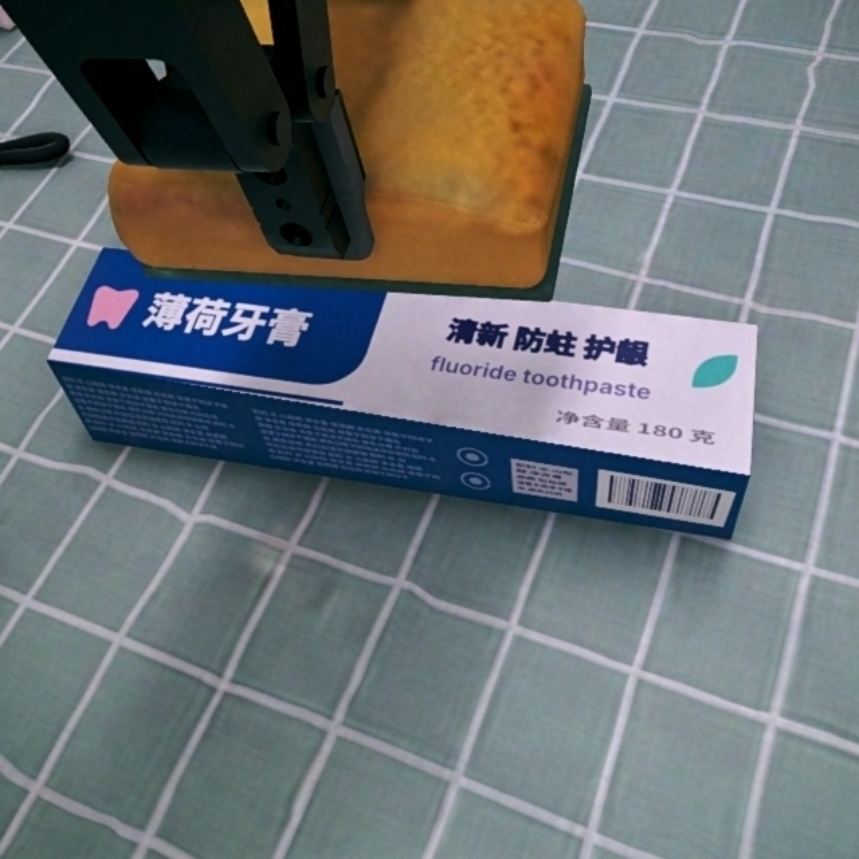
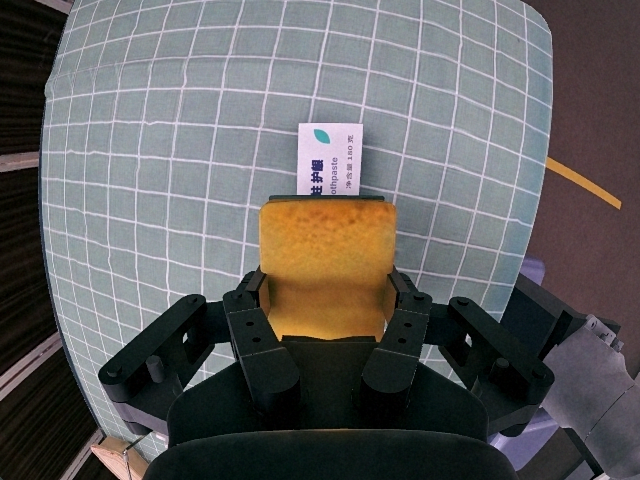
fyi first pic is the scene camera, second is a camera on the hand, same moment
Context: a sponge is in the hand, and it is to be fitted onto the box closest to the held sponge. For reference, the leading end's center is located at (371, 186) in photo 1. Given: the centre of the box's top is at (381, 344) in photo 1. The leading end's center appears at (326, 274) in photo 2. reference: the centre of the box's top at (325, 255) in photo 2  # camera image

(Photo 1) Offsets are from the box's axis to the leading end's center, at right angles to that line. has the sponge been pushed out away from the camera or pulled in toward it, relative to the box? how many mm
pulled in toward the camera, 5 mm

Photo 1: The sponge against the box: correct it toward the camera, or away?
away

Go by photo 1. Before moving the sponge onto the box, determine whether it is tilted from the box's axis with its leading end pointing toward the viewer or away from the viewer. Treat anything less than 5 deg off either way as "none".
none

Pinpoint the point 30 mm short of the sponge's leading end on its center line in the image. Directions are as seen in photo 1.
(339, 82)

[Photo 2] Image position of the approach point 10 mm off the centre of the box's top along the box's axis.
(325, 259)

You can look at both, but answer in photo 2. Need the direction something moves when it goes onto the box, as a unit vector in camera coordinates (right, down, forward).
[0.02, -0.26, 0.97]

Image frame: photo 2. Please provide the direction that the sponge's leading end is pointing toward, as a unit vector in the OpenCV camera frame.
[0.02, -0.30, 0.95]

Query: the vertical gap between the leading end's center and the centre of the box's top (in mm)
68 mm

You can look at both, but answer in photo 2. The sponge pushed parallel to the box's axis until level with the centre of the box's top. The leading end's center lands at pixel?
(326, 244)

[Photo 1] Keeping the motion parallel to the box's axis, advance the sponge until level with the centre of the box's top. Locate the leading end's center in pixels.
(412, 349)
